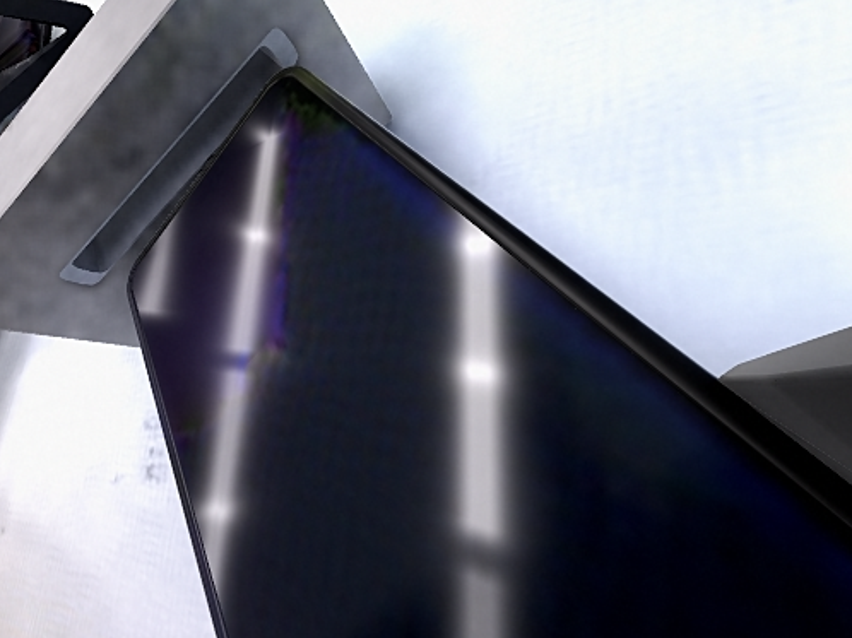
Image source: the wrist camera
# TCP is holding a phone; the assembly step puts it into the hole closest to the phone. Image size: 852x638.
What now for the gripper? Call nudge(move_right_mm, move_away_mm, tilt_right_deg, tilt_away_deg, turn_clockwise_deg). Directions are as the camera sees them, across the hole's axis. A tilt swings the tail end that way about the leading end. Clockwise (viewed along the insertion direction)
nudge(-5.9, -5.0, 2, 3, 6)
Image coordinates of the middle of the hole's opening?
[175, 170]
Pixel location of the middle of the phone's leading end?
[208, 181]
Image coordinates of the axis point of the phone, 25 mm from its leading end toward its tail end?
[240, 236]
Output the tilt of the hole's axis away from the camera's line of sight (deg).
36
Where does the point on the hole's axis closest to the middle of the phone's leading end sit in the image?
[180, 178]
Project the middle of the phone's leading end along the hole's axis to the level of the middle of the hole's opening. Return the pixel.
[202, 172]
